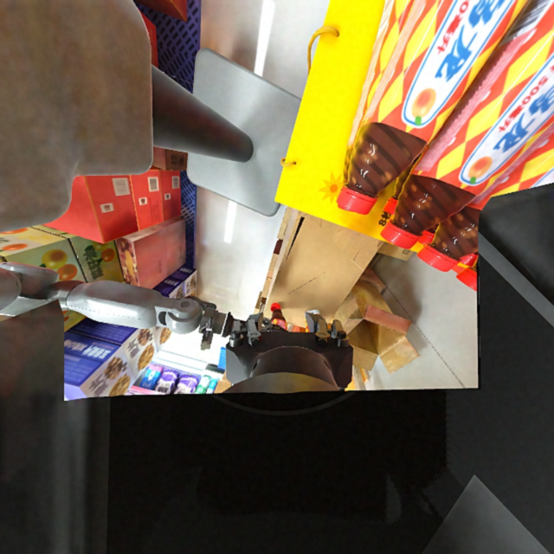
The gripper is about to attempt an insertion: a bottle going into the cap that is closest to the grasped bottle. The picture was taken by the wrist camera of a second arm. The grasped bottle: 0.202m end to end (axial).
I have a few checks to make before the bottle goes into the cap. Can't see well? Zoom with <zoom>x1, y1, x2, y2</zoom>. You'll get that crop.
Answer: <zoom>230, 270, 330, 370</zoom>
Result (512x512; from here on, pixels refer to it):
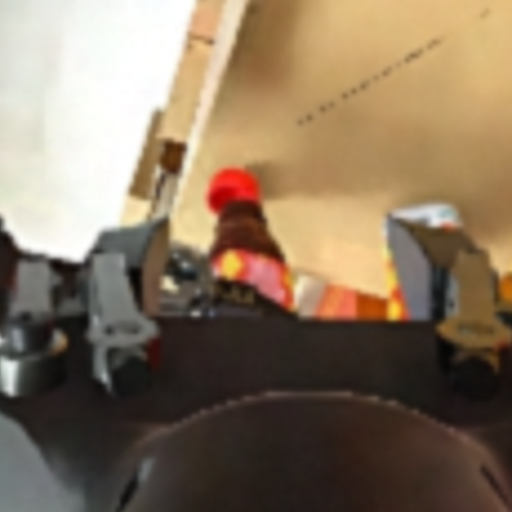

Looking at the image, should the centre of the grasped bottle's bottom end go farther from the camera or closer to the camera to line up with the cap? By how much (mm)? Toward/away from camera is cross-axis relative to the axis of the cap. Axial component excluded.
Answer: Can't tell exactly from this view: probably between 13 mm closer and 6 mm farther. I'd look again from closer, or from another side.
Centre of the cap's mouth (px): (232, 202)
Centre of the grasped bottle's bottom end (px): (241, 214)
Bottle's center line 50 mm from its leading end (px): (244, 266)
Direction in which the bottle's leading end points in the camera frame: [-0.04, -0.56, 0.83]

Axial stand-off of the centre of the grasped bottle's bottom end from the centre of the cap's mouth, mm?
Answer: Unclear from this far: probably 0 to 63 mm. A closer look would settle it.
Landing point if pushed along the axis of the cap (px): (242, 206)
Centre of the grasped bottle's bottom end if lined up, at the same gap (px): (230, 210)
